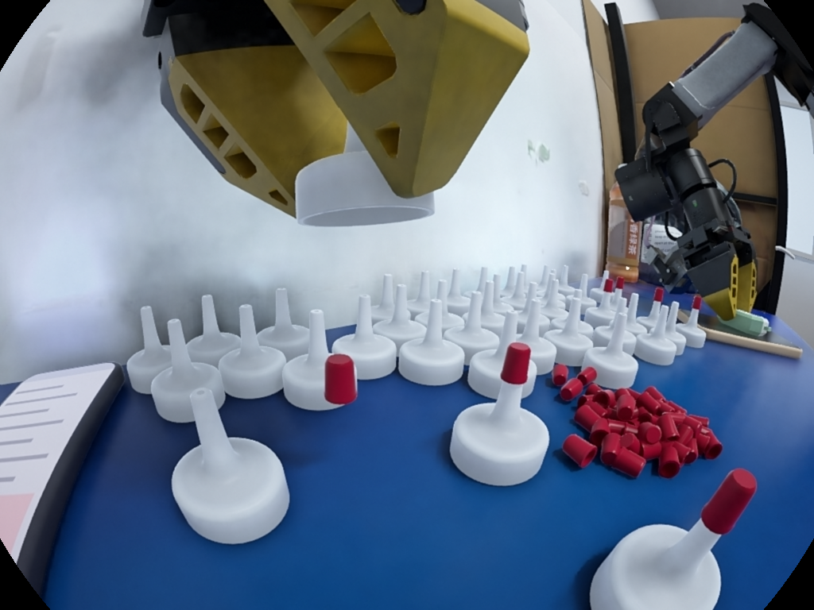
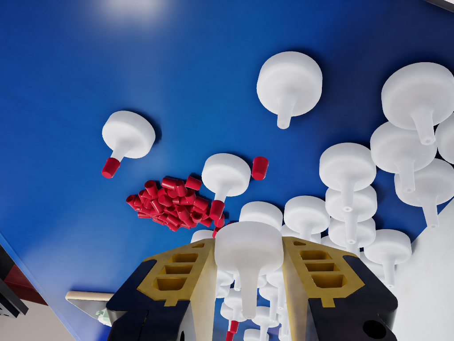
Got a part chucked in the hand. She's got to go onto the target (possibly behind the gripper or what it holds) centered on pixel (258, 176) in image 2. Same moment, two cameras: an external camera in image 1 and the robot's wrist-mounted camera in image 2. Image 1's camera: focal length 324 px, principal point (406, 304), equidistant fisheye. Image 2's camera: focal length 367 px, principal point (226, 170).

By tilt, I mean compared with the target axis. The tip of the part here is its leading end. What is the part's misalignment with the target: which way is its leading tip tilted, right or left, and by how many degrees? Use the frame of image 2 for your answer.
Left, 10 degrees

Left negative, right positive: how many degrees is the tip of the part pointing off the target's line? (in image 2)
-10°

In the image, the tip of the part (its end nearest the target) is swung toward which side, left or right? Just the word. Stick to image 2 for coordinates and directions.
left

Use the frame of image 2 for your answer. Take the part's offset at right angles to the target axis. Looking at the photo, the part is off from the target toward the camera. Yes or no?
No

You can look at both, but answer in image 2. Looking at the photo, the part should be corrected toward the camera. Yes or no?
Yes

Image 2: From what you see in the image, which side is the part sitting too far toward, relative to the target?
The right

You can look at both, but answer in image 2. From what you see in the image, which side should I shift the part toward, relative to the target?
The left
